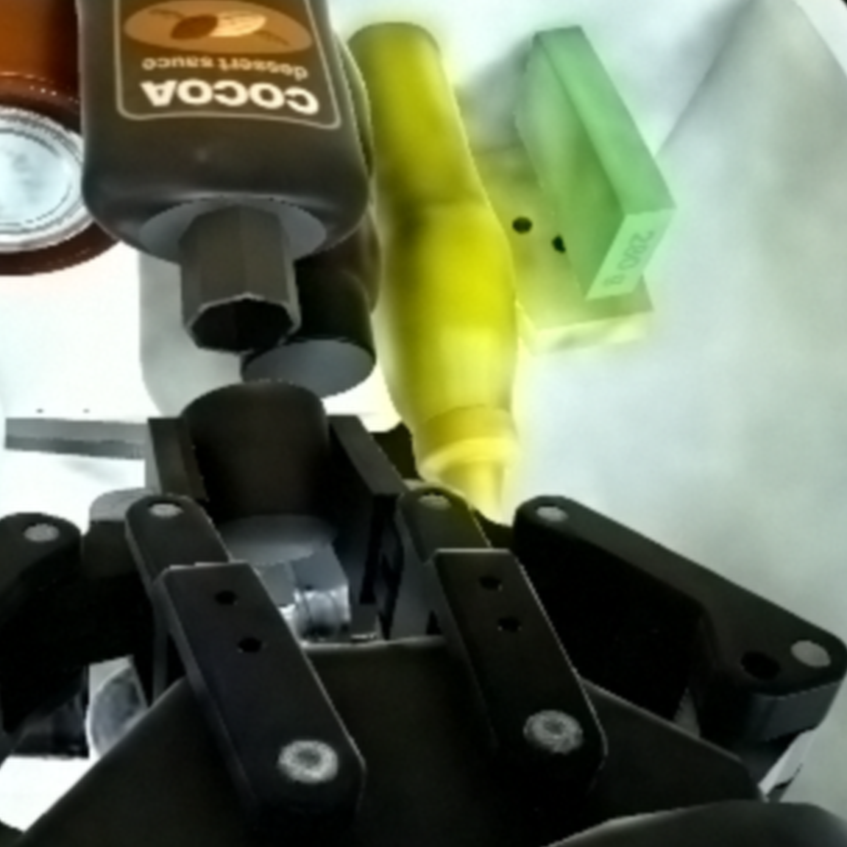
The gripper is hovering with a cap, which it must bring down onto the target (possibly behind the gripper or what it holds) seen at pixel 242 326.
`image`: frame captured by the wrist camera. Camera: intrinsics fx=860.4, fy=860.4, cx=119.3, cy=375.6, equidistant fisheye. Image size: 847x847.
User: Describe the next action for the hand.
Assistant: Tilt the cap's rear end 3° farther from the camera, pivoting on its leading end. Then guide it straight on.
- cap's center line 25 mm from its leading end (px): [262, 535]
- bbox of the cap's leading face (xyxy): [176, 379, 324, 452]
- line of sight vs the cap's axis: 62°
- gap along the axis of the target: 21 mm
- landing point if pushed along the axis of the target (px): [242, 326]
